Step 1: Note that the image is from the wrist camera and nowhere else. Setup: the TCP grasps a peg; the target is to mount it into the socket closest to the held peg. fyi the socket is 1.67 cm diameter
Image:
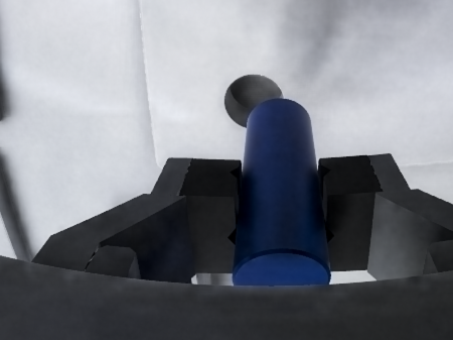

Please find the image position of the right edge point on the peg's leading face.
(311, 126)
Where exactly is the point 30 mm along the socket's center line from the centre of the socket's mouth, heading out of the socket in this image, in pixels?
(247, 155)
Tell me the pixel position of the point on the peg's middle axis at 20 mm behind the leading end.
(280, 174)
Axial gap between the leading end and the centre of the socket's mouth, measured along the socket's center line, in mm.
16.1 mm
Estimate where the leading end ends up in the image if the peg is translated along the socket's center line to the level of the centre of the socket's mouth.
(278, 100)
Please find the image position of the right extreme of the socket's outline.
(284, 104)
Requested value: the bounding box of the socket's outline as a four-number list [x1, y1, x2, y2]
[224, 74, 283, 128]
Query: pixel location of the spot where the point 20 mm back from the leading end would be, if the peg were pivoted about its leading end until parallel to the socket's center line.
(279, 166)
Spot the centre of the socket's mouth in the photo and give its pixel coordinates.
(254, 102)
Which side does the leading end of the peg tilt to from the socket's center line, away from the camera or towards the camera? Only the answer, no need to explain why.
Towards
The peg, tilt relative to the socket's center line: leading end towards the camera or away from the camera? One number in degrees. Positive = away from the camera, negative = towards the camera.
-6
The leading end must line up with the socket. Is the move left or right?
Left
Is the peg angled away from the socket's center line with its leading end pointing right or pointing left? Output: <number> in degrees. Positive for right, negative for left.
-1
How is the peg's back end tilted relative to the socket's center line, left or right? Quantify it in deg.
1° right
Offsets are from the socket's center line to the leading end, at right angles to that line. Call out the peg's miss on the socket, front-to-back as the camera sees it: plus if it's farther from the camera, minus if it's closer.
-1.2 mm
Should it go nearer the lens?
No
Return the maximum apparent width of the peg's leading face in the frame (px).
64
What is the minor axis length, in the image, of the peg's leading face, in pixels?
53
